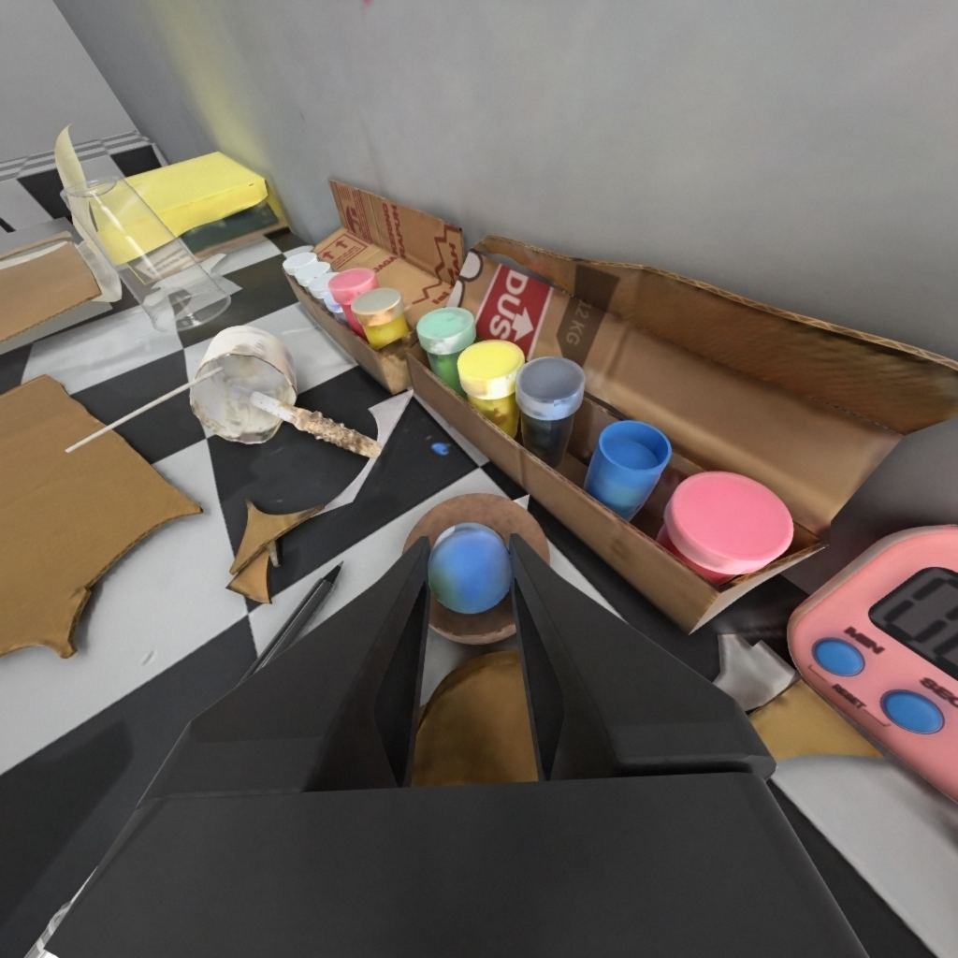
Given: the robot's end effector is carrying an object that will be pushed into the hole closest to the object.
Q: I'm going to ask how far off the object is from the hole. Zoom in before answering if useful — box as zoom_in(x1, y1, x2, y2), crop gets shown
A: zoom_in(350, 490, 550, 690)
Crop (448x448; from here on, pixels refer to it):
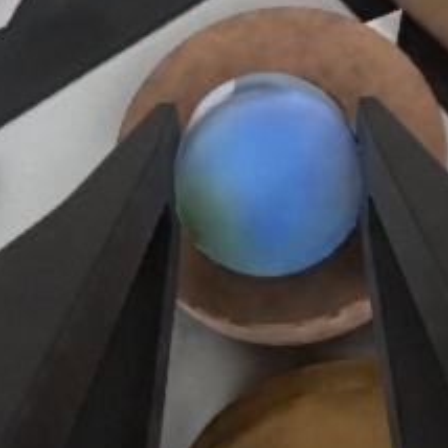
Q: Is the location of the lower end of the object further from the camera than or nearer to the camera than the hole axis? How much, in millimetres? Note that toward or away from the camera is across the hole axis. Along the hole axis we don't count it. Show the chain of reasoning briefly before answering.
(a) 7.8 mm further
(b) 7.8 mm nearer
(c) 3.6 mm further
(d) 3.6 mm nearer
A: Bottom at x=267, y=159, hole at x=276, y=145
Gap along the axis ≈ 14.0 mm
Pushed straight in, it lands at x=277, y=189
Its miss has a component of 41.1 px nearer to the camera
Scale that way ≈ 5.27 px/mm
Offset = 41.1 / 5.27 = 7.8 mm
=> b
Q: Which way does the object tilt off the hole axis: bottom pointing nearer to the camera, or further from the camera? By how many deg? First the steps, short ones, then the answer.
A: Bottom at x=267, y=159
10 mm back along its center line: x=269, y=179
If it were straight, that would be at x=258, y=134
The difference has a component of 39.8 px nearer to the camera
At about 6.26 px/mm, that's 39.8 / 6.26 = 6.4 mm
Its back end leans asin(6.4 / 10) = 40° that way, so its bottom points further from the camera
=> Further, 40°
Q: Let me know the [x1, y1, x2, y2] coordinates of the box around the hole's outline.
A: [198, 74, 356, 226]
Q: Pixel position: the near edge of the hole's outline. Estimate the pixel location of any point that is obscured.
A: x=302, y=221
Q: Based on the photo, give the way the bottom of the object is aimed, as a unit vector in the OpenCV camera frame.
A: [-0.06, -0.05, 1.00]
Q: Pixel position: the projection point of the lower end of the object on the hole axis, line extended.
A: x=266, y=113
